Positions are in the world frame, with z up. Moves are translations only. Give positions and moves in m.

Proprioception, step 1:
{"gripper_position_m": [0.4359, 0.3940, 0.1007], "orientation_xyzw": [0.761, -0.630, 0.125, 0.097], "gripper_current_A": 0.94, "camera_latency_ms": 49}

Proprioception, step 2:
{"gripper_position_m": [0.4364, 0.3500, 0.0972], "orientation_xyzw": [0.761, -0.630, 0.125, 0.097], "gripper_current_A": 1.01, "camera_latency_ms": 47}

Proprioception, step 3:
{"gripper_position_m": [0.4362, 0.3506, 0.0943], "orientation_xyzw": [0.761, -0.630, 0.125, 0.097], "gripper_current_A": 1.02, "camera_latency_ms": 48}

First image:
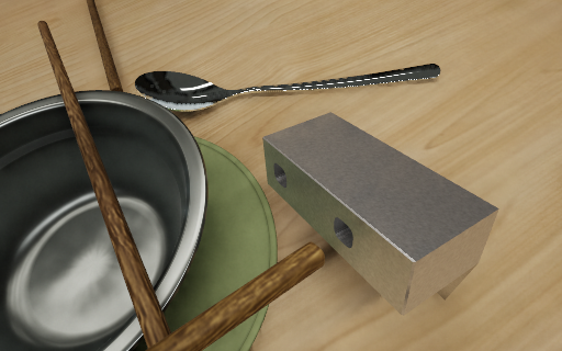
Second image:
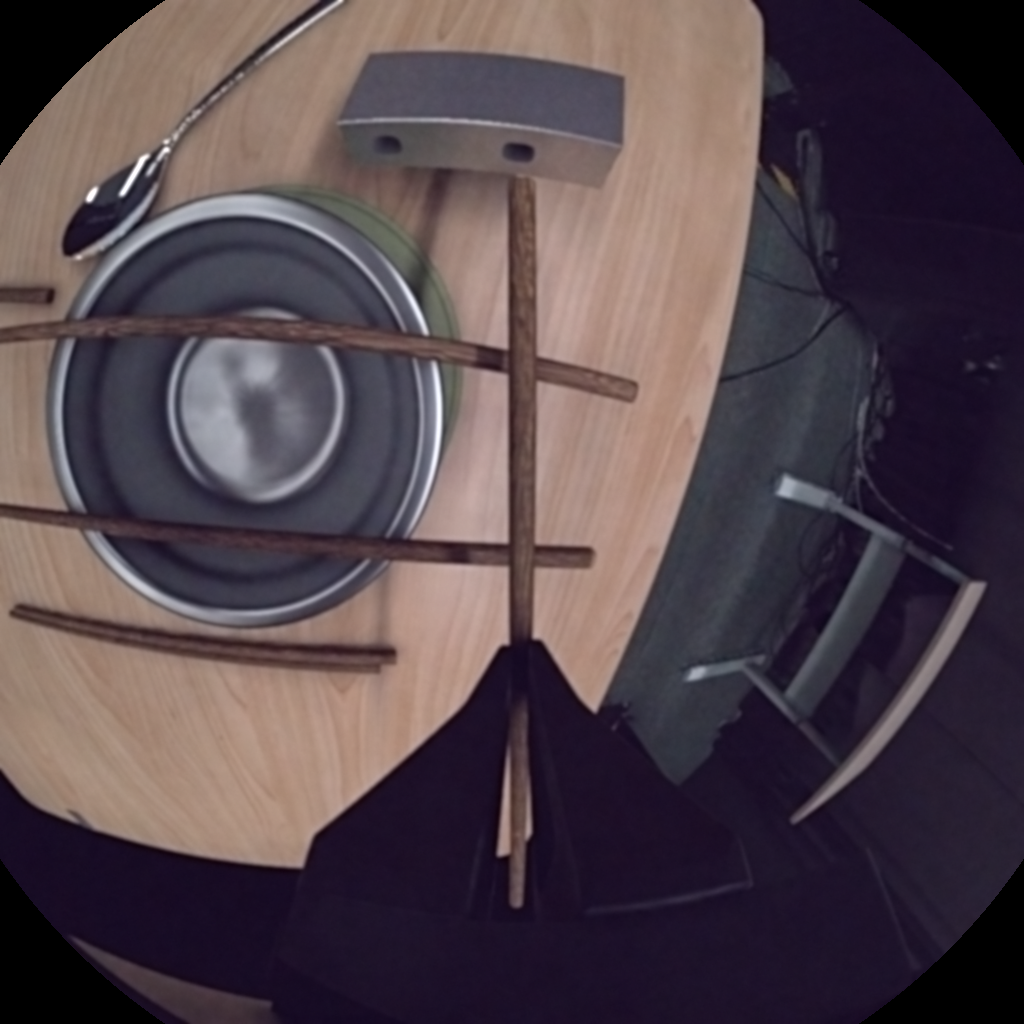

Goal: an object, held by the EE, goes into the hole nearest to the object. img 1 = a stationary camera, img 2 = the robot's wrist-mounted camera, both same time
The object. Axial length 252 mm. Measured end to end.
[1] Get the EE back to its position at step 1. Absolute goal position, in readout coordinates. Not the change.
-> [0.4359, 0.3940, 0.1007]
